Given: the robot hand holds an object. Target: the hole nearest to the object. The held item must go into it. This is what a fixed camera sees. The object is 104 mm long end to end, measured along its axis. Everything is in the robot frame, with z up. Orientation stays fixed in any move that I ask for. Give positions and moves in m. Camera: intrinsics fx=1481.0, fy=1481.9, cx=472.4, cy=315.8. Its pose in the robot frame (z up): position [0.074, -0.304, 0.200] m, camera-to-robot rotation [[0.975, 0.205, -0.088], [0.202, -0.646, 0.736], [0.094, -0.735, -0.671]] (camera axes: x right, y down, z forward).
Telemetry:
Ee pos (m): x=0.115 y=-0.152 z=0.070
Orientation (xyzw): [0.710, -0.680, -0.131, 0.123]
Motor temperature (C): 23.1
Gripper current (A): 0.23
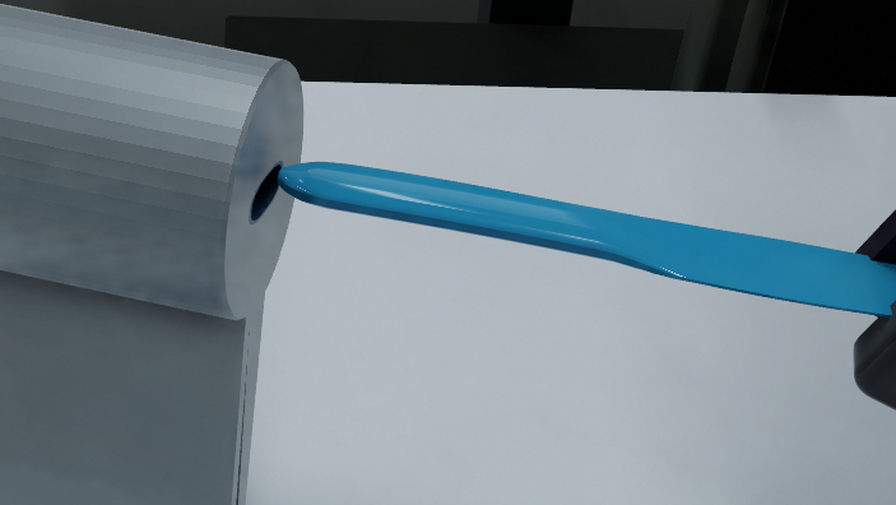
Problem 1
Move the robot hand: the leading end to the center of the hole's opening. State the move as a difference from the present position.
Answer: x=-0.003 y=0.002 z=-0.005
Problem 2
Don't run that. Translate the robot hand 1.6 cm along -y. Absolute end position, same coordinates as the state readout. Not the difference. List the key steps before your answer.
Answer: Now at x=0.115 y=-0.152 z=0.070
Move by x=0.000 y=-0.016 z=0.000
x: 0.115 + 0.000 = 0.115
y: -0.152 - 0.016 = -0.168
z: 0.070 + 0.000 = 0.070
So: x=0.115 y=-0.168 z=0.070
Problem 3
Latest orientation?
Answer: [0.710, -0.680, -0.131, 0.123]
